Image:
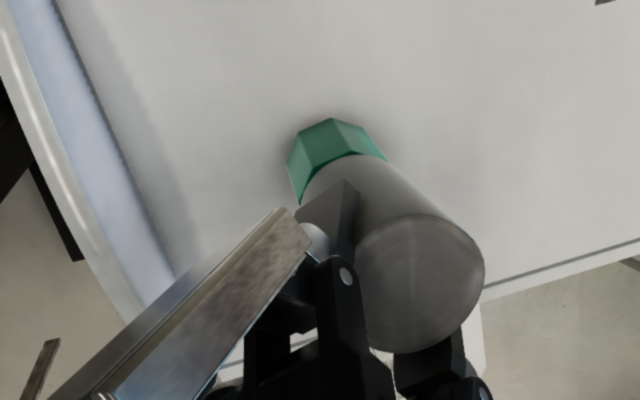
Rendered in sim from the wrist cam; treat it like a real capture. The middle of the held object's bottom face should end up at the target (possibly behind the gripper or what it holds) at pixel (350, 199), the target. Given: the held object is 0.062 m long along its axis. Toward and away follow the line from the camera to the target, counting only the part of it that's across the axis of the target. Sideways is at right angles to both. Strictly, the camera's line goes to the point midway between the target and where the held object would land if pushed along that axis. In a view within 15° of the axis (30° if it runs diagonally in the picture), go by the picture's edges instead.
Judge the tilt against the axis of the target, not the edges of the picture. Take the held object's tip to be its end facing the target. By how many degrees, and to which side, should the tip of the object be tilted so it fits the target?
3° to the right
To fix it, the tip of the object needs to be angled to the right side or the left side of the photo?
It needs to be angled to the right side.
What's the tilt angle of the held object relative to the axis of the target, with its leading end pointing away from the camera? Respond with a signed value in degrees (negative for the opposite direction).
5
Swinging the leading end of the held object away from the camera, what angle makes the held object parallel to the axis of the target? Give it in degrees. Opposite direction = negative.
-5
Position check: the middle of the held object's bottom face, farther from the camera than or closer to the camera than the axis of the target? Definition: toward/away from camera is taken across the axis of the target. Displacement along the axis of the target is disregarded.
Farther
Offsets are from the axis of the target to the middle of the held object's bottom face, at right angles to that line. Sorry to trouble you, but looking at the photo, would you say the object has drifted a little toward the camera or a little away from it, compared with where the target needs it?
away
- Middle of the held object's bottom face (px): [355, 208]
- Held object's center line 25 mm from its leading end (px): [373, 234]
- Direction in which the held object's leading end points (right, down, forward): [-0.19, -0.35, 0.92]
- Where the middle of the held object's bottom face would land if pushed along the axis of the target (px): [353, 204]
